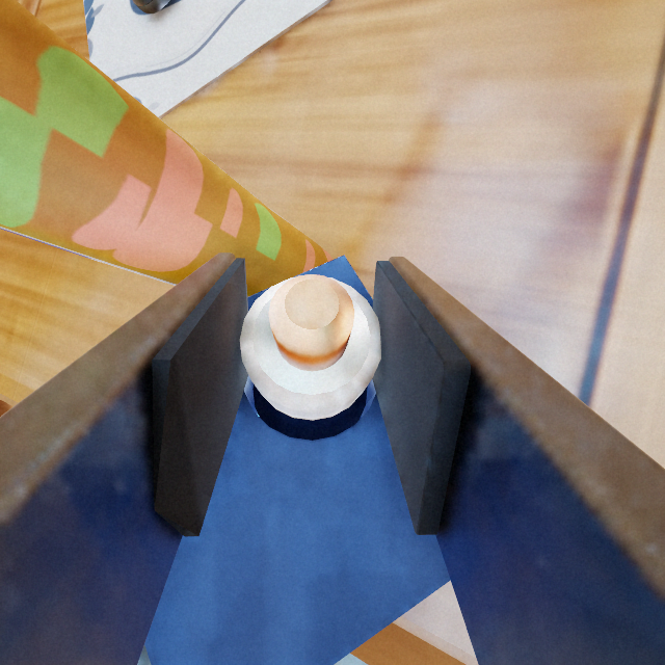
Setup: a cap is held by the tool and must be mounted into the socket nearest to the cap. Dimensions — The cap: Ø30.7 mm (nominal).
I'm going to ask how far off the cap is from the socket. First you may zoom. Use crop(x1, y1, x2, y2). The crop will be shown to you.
crop(140, 230, 370, 460)
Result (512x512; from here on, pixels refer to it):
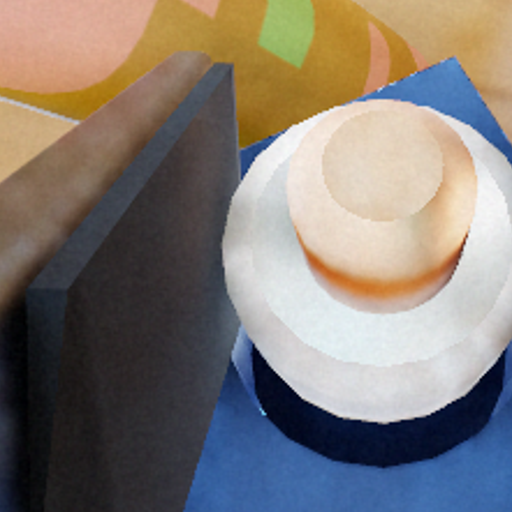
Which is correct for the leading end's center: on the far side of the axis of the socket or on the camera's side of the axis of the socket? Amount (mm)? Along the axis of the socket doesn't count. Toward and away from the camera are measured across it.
1.6 mm to the far side
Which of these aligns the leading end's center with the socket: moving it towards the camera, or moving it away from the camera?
Towards
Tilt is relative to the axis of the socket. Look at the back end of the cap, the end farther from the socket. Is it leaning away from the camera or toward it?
Toward it
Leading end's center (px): (382, 287)
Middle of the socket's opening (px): (382, 310)
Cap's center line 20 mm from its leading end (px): (382, 232)
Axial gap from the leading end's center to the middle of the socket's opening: 3.9 mm
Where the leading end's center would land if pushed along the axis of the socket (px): (382, 297)
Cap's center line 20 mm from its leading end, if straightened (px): (385, 224)
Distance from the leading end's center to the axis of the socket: 1.6 mm
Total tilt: 2.6°
